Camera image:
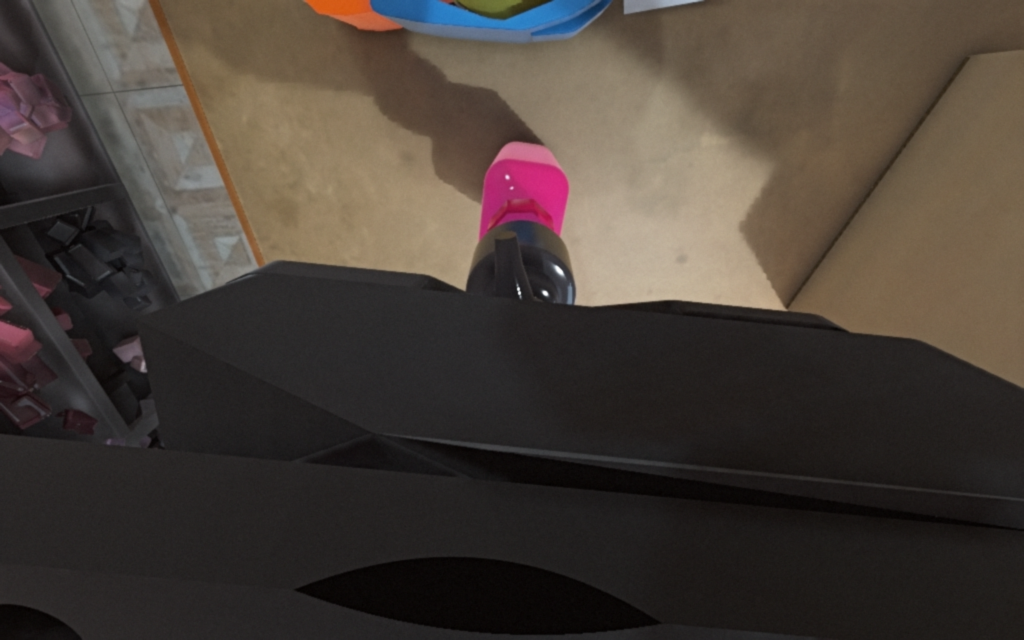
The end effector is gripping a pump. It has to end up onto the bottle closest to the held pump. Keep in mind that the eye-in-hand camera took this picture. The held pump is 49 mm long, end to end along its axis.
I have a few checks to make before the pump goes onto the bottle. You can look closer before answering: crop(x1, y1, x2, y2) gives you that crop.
crop(450, 180, 640, 370)
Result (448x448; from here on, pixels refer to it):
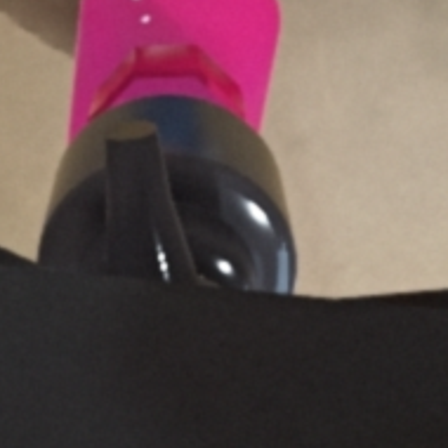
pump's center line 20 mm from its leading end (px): [166, 272]
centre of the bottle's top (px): [168, 148]
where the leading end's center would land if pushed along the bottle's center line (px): [169, 148]
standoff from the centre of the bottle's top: 28.5 mm
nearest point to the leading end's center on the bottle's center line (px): [165, 205]
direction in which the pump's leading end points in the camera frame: [0.02, -0.55, 0.83]
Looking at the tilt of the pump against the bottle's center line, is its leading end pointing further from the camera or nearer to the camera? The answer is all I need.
nearer
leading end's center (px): [167, 206]
